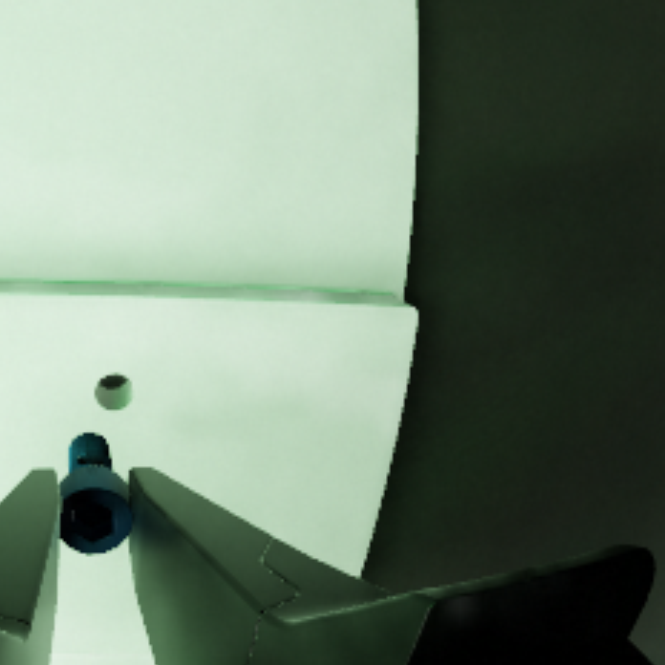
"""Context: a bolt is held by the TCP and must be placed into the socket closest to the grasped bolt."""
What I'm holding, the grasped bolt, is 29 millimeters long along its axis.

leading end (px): (88, 449)
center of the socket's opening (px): (114, 392)
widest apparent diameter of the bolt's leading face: 42 px
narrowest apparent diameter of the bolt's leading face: 37 px
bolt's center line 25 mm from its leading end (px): (91, 514)
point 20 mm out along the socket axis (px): (119, 428)
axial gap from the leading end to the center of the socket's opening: 23.5 mm
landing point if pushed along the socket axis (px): (87, 405)
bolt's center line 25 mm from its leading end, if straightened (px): (90, 516)
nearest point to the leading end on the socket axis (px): (120, 435)
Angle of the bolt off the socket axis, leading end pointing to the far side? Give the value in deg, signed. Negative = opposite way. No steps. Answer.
1
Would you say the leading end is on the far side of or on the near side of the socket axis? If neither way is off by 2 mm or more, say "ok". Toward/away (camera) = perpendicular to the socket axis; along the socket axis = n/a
far side
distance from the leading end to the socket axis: 7.0 mm
